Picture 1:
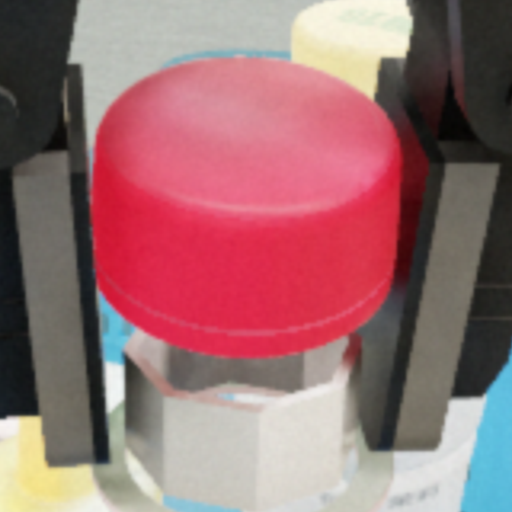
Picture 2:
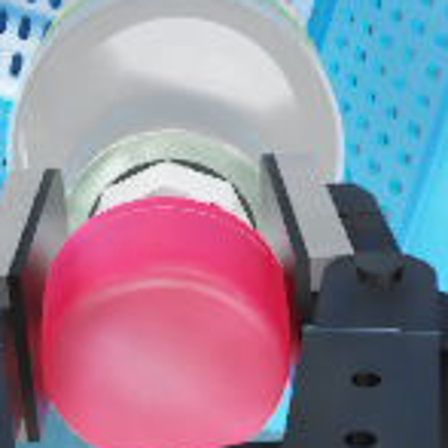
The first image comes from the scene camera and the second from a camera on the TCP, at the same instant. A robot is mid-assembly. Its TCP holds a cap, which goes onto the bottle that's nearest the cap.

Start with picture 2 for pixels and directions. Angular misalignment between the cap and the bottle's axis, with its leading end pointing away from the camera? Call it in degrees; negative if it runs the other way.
-10
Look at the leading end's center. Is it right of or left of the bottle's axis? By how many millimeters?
0.5 mm left
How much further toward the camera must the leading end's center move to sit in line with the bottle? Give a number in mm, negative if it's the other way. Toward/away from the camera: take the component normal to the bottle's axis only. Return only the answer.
-0.2
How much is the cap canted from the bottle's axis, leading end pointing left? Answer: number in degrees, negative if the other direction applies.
1
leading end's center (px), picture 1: (241, 256)
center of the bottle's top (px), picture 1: (244, 343)
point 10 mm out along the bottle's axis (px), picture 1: (246, 259)
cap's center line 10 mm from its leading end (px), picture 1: (245, 176)
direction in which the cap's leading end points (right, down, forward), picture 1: [-0.02, 0.79, 0.61]
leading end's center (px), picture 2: (165, 302)
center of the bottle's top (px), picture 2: (170, 276)
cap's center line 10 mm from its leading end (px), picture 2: (165, 347)
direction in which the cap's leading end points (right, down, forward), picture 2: [0.03, -0.46, 0.89]
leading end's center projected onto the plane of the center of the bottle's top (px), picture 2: (166, 274)
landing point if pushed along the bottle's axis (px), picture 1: (239, 342)
